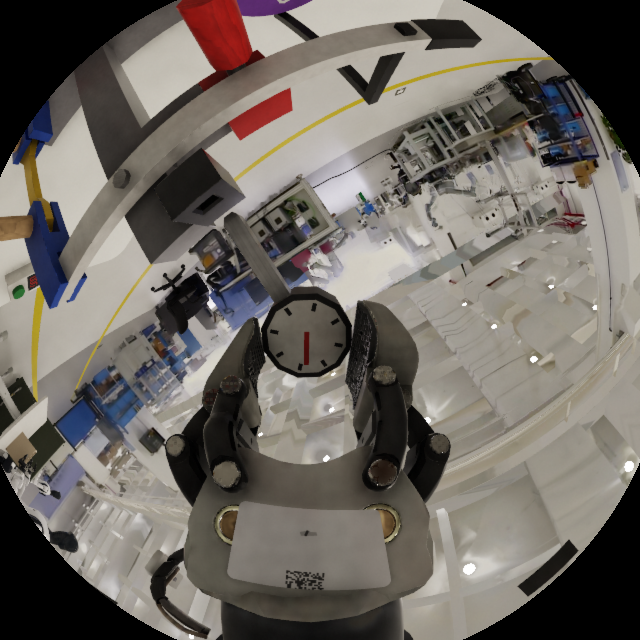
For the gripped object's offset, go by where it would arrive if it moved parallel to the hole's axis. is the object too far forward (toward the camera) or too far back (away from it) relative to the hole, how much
too far back, 9 mm
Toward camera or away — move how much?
9 mm toward the camera.
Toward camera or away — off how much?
9 mm away from the camera.
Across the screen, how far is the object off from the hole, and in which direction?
6 mm to the right
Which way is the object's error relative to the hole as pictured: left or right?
Right
